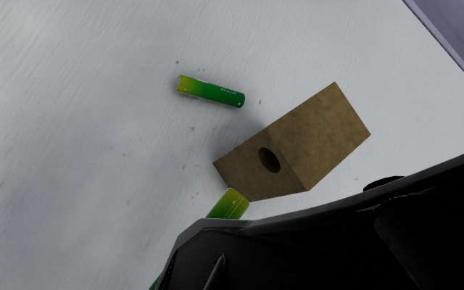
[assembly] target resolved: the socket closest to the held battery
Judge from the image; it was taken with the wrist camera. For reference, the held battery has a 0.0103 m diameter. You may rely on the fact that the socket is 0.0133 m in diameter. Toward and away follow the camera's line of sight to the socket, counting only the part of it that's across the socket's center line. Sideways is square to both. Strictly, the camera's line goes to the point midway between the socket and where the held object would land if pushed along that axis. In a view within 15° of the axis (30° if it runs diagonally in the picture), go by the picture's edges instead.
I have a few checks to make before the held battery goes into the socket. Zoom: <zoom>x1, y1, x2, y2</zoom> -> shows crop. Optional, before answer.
<zoom>210, 80, 370, 240</zoom>
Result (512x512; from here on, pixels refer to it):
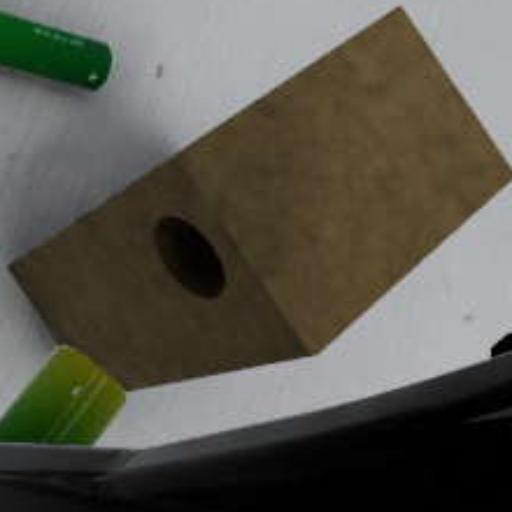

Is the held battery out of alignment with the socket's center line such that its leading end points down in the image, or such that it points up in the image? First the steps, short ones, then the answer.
Leading end at (94,370)
10 mm back along its center line: (40,439)
If it were straight, that would be at (28,421)
The difference has a component of 22.5 px down in the image
At about 9.03 px/mm, that's 22.5 / 9.03 = 2.5 mm
Its back end leans asin(2.5 / 10) = 14° that way, so its leading end points up in the image
Answer: Up

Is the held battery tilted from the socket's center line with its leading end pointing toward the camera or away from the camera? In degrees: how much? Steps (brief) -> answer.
If it were straight, the held battery would be seen about 68° from end-on
It's seen about 79° from end-on
Its back end leans 79 - 68 = 11° away from the camera, so its leading end points toward the camera
Answer: Toward, 11 degrees

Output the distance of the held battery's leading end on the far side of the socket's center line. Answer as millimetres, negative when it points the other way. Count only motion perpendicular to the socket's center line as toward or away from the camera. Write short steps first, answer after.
Leading end at (94,370), socket at (188,257)
Gap along the axis ≈ 25.1 mm
Pushed straight in, it lands at (237,259)
Its miss has a component of 38.0 px toward the camera
Scale that way ≈ 4.02 px/mm
Offset = 38.0 / 4.02 = 9.5 mm
Answer: -9.5

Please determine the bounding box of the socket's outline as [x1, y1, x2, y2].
[153, 216, 225, 298]

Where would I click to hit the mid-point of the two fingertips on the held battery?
(36,467)

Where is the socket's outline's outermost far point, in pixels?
(169,272)

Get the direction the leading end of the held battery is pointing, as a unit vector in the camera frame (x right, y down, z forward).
[0.61, -0.73, 0.30]

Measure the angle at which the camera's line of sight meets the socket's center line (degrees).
59 degrees

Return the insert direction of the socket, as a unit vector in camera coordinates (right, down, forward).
[0.74, -0.49, 0.45]

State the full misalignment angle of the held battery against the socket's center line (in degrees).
18 degrees
